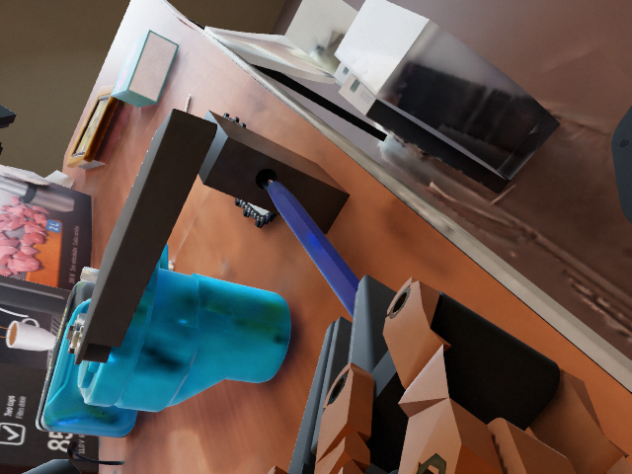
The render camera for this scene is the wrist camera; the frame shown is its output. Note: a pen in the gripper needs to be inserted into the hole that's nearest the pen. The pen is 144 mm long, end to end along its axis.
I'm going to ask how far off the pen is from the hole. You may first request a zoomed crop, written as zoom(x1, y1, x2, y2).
zoom(210, 120, 310, 220)
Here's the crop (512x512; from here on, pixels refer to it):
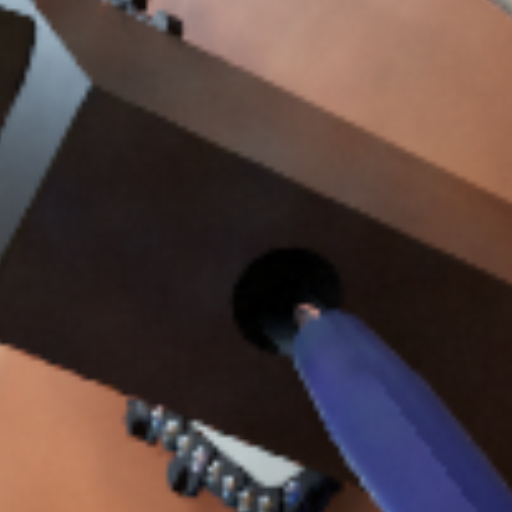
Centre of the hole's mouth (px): [287, 300]
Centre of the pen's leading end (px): [301, 309]
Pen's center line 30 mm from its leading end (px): [422, 459]
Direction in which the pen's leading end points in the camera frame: [-0.40, -0.50, 0.77]
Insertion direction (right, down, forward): [-0.36, -0.46, 0.81]
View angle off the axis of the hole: 27 degrees
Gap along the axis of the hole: 3.5 mm
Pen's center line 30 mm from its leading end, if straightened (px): [406, 446]
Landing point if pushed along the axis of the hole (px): [290, 295]

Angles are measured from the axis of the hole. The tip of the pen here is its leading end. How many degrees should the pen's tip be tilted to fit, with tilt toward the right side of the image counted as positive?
3°

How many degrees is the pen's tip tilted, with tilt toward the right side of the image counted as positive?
-3°

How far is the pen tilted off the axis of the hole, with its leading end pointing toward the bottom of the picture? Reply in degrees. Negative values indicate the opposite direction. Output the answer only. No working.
-3

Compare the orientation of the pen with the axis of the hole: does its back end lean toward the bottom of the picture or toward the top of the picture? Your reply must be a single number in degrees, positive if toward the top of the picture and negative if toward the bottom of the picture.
-3
